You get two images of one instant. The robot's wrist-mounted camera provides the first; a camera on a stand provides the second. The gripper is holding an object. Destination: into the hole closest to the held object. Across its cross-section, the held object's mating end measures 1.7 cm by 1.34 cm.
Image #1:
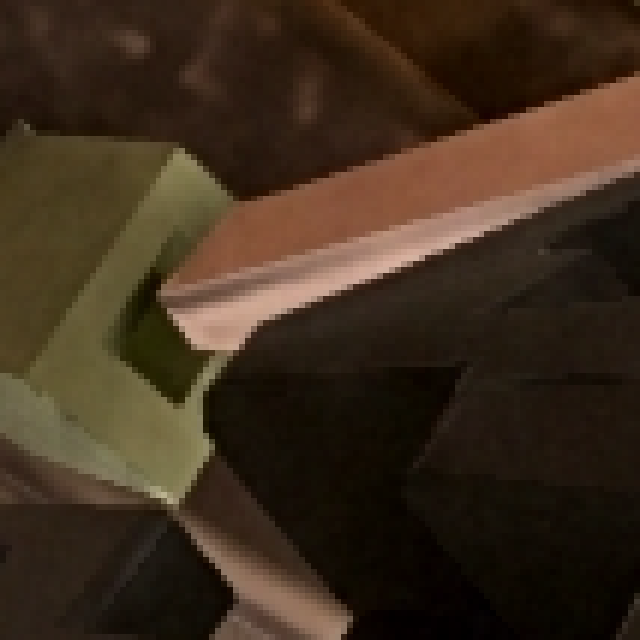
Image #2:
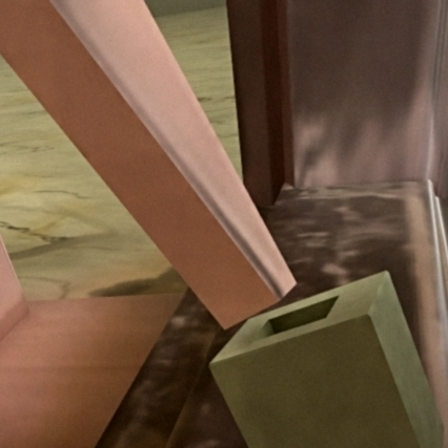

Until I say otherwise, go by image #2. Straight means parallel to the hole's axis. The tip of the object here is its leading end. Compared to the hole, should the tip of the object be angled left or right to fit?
Left.
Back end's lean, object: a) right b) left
b
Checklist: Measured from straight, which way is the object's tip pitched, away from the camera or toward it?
The tip is pitched 3.4° toward the camera.
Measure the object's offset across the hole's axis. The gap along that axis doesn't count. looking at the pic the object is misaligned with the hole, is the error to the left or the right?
to the left
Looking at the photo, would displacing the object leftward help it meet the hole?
No
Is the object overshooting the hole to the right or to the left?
left
